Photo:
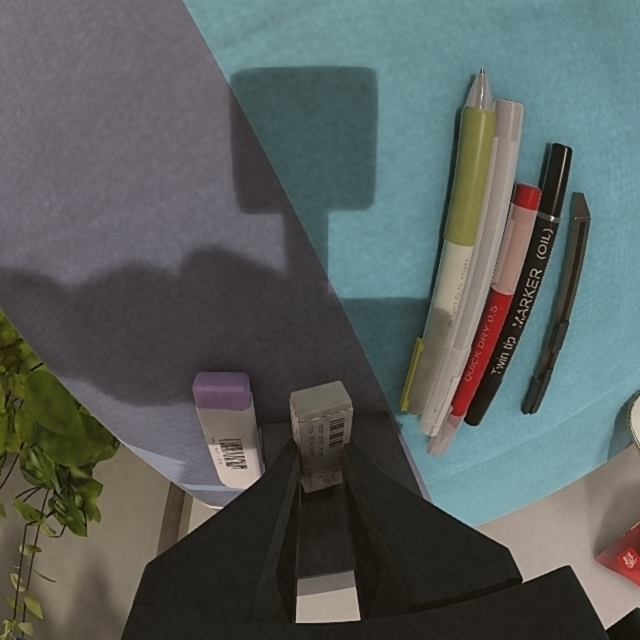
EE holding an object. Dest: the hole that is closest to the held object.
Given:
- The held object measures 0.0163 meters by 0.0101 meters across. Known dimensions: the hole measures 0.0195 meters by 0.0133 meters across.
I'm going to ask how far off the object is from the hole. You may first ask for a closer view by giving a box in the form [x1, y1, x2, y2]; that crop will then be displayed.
[220, 370, 420, 570]
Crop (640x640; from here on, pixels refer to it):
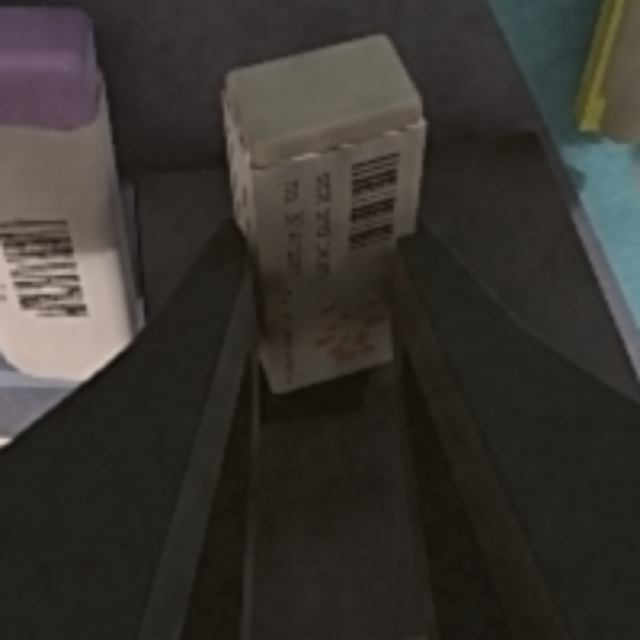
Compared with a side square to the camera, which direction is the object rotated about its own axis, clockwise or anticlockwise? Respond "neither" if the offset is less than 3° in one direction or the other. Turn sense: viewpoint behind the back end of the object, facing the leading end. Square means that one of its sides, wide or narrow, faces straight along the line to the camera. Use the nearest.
Anticlockwise
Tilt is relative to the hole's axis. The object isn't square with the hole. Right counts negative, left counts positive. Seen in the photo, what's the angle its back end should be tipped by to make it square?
-3.2°
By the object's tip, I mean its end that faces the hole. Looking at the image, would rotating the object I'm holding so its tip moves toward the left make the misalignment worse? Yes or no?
No
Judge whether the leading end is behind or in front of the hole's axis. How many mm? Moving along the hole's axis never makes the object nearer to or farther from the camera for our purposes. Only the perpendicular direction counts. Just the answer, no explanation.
0.2 mm behind
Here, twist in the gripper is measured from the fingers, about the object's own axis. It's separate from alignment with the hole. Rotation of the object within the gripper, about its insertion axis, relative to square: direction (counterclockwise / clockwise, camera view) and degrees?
counterclockwise, 16.8°
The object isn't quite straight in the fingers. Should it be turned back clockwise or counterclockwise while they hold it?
It should be turned back clockwise, 16.8 degrees.
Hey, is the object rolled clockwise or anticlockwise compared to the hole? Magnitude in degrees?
8.4° anticlockwise
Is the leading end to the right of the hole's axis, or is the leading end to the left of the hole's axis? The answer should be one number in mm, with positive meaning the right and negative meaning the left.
0.3
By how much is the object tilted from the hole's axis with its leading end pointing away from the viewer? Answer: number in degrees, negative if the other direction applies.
1.9
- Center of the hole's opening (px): (318,371)
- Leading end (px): (323,348)
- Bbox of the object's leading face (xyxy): [252, 301, 396, 397]
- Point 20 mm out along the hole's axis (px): (327,293)
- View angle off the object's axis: 26.8°
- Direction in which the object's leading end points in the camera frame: [0.00, 0.81, 0.58]
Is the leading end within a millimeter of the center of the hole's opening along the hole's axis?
No
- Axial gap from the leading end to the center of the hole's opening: 6.1 mm
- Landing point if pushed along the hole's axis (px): (321,370)
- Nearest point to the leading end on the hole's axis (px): (320,349)
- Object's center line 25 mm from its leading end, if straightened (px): (337,239)
